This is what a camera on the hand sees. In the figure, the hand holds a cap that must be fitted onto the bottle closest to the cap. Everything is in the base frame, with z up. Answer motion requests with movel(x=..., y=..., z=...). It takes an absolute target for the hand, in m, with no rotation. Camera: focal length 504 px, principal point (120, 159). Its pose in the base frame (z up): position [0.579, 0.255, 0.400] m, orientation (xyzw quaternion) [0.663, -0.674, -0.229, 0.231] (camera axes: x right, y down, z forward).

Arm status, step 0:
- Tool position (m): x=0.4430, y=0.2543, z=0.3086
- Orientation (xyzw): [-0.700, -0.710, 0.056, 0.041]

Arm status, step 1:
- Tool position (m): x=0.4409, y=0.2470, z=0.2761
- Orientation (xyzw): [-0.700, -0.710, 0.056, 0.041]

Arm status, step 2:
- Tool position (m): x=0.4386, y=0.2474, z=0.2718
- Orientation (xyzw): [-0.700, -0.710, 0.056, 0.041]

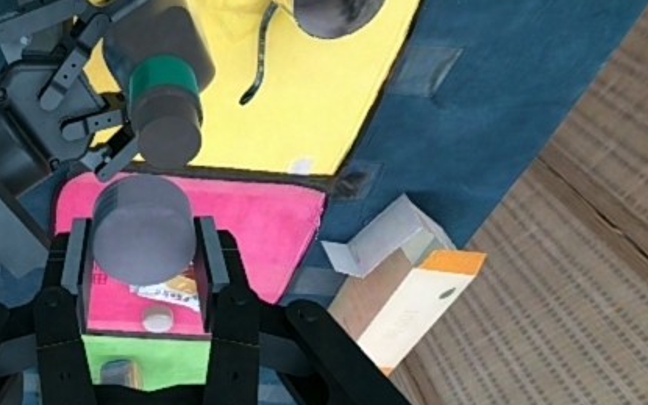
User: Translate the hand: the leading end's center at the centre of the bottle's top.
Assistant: movel(x=0.4332, y=0.2317, z=0.2172)
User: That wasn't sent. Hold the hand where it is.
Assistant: movel(x=0.4386, y=0.2474, z=0.2718)
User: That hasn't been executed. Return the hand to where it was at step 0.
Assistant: movel(x=0.4430, y=0.2543, z=0.3086)
